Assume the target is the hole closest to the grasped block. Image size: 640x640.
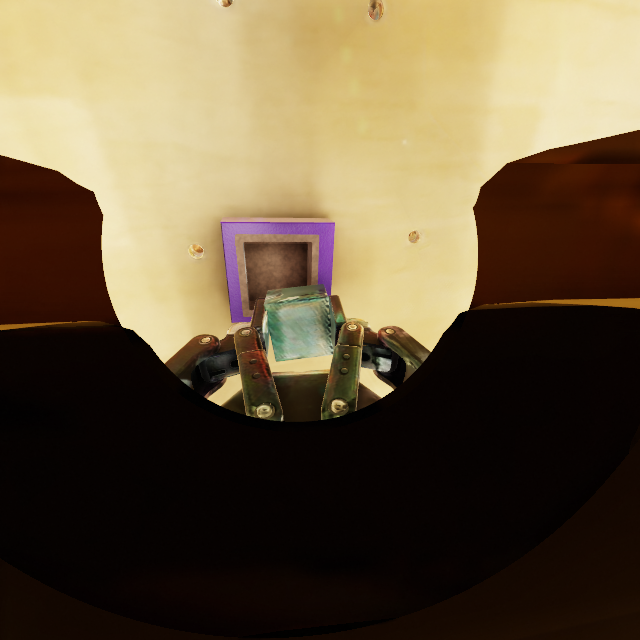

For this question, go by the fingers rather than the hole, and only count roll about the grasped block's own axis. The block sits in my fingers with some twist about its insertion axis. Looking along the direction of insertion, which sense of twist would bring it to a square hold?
Clockwise
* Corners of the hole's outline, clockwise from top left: [242, 242], [312, 241], [310, 307], [248, 310]
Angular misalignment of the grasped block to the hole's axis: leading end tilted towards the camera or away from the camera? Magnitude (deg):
Away, 4°
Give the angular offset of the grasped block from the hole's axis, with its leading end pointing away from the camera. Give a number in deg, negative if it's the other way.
4
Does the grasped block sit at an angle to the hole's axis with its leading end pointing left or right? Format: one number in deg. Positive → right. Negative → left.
7
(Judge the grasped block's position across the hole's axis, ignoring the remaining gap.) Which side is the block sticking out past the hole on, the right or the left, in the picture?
right
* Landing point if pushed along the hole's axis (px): [298, 309]
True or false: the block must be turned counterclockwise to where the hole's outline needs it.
False
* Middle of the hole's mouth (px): [279, 277]
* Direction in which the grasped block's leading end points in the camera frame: [-0.08, -0.42, 0.90]
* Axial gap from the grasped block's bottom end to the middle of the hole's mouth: 7 mm
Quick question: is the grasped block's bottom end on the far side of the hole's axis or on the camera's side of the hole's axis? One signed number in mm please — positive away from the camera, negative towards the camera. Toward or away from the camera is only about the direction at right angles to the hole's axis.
27
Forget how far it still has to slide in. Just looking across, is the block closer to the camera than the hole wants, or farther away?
farther away
